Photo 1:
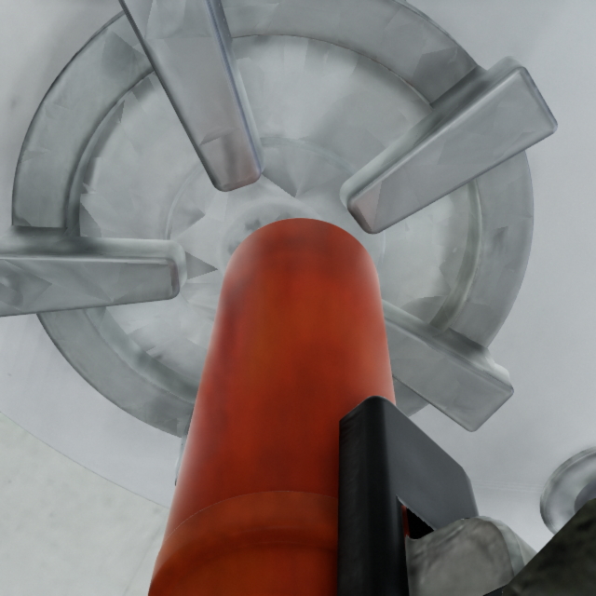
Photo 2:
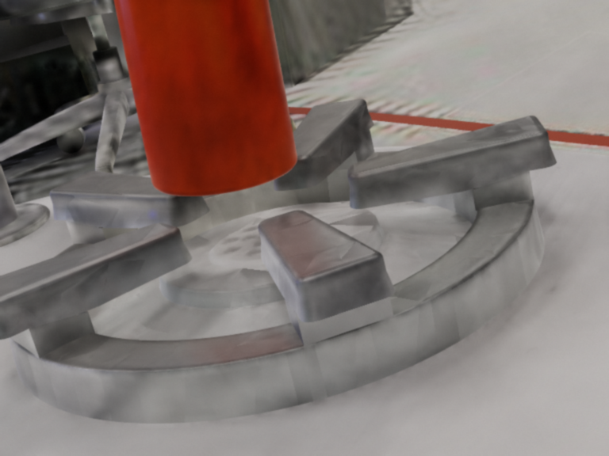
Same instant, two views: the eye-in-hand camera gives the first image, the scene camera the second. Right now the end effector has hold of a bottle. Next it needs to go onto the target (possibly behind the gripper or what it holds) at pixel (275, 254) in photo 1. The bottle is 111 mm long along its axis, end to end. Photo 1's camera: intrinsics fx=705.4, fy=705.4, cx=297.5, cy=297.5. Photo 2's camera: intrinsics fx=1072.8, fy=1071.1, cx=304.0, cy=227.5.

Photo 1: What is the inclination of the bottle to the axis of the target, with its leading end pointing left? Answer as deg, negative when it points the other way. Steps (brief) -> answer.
Leading end at x=301, y=287
50 mm back along its center line: x=290, y=424
If it were straight, that would be at x=312, y=421
The difference has a component of 22.6 px left
At about 5.92 px/mm, that's 22.6 / 5.92 = 3.8 mm
Its tail end leans asin(3.8 / 50) = 4° that way, so its leading end points right
Final answer: -4
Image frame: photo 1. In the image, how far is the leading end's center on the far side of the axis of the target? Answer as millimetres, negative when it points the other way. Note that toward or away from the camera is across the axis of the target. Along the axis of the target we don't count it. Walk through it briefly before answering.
Photo 1: leading end at x=301, y=287, target at x=275, y=254
Photo 2: leading end at x=225, y=174, target at x=265, y=236
Let g be the gap along the axis, d the offset away from photo 1's camera, and s the offset to the right in photo 1
s ≈ 5.8 mm
In photo 1 it looks 7.6 mm out along the axis: 0.41 g + 0.91 d - 0.04 s = 7.6
In photo 2 it looks 17.1 mm out along the axis: 0.94 g + 0.33 d + 0.04 s = 17.1
Solving: g = 17.7 mm, d = 0.6 mm
Final answer: 0.6
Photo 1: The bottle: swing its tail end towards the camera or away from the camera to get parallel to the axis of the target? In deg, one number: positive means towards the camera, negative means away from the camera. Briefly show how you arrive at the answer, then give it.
Leading end at x=301, y=287
50 mm back along its center line: x=290, y=424
If it were straight, that would be at x=312, y=421
The difference has a component of 2.9 px away from the camera
At about 4.75 px/mm, that's 2.9 / 4.75 = 0.6 mm
Its tail end leans asin(0.6 / 50) = 1° that way, so its leading end points towards the camera
Final answer: 1
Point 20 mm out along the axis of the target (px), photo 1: x=276, y=290
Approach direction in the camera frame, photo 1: [-0.03, -0.46, 0.89]
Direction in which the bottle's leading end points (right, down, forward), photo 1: [0.04, -0.48, 0.88]
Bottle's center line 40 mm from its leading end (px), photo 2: x=195, y=9
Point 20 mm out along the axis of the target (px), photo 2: x=246, y=160
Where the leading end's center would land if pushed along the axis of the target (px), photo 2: x=243, y=240
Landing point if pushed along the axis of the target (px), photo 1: x=298, y=256
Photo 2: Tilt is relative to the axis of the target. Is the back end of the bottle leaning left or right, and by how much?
Right, 4°
